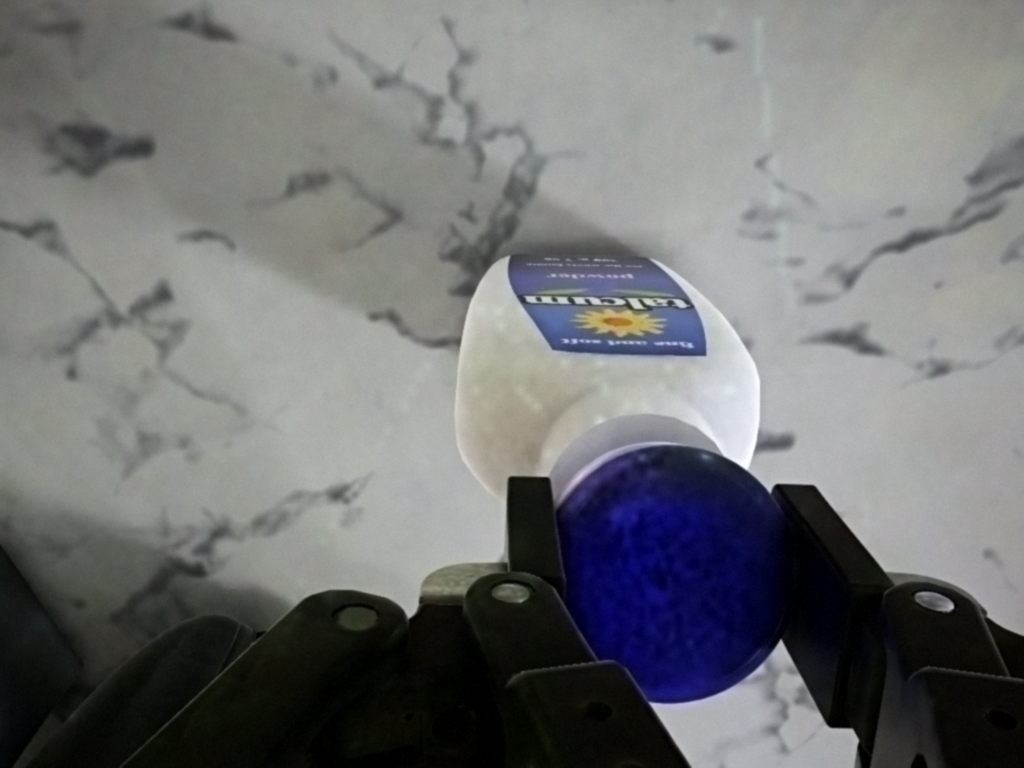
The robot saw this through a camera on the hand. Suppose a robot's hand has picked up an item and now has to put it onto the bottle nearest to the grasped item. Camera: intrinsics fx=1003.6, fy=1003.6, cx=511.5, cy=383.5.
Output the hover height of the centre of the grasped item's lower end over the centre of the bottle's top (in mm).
20.6
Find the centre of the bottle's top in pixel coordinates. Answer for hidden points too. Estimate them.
[639, 505]
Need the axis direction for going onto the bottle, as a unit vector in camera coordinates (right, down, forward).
[-0.03, -0.31, 0.95]
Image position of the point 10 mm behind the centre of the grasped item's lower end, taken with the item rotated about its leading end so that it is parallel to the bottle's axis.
[665, 590]
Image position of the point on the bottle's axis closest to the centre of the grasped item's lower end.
[657, 557]
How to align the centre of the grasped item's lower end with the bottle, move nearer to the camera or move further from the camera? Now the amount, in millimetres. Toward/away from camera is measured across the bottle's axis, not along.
0.5 mm nearer
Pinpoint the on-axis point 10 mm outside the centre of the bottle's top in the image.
[647, 529]
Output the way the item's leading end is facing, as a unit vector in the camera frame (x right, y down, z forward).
[-0.04, 0.02, 1.00]
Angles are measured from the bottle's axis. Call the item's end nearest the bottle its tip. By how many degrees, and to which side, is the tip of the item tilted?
7° to the left
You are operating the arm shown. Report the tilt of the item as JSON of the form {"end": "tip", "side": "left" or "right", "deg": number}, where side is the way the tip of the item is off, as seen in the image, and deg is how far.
{"end": "tip", "side": "left", "deg": 7}
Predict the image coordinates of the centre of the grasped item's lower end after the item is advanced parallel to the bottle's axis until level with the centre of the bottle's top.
[637, 507]
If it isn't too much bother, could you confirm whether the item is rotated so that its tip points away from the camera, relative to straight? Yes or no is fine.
Yes
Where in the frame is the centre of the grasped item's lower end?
[655, 560]
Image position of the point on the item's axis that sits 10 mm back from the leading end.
[666, 570]
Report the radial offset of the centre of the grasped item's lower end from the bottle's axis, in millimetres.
0.7
